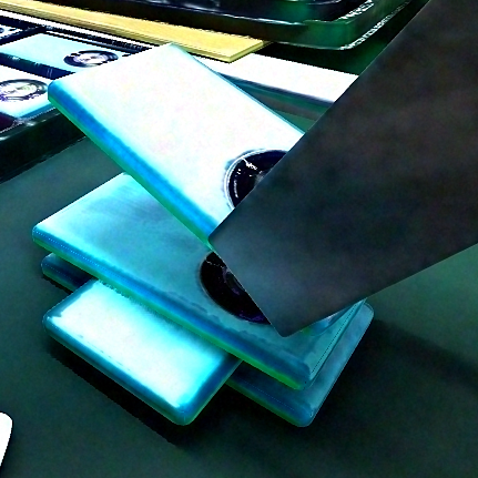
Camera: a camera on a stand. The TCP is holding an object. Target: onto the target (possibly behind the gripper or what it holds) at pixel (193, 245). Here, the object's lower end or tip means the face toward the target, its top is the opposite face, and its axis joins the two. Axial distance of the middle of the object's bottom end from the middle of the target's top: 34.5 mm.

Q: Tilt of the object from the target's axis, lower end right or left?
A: Left

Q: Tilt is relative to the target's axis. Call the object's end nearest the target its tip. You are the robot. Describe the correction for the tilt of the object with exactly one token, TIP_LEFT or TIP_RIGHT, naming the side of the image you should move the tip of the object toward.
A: TIP_RIGHT

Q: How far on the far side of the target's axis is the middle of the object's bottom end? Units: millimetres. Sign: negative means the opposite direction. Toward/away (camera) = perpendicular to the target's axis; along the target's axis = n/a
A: -4

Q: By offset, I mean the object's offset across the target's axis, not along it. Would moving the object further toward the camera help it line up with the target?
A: No

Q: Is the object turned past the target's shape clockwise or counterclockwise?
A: clockwise

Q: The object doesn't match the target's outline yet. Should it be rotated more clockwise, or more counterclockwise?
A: It should be rotated more counterclockwise.

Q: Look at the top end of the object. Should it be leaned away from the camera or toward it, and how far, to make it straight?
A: Away from the camera, 11 degrees

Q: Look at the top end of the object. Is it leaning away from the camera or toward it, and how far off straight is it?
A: Toward the camera, 11 degrees

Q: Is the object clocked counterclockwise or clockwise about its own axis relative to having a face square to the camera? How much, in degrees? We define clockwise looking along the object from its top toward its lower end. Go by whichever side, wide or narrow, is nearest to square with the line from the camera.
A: Clockwise, 31°

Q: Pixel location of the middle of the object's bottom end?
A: (222, 162)

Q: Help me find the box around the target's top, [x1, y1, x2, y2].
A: [30, 167, 377, 374]

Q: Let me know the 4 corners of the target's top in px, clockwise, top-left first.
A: (30, 225), (125, 167), (377, 268), (307, 374)

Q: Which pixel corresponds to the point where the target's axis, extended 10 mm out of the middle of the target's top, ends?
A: (195, 221)

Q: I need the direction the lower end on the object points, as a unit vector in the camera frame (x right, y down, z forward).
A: [-0.13, 0.69, 0.71]

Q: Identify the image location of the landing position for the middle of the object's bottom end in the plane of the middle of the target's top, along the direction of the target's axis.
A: (212, 254)

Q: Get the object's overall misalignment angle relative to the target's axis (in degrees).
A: 15°
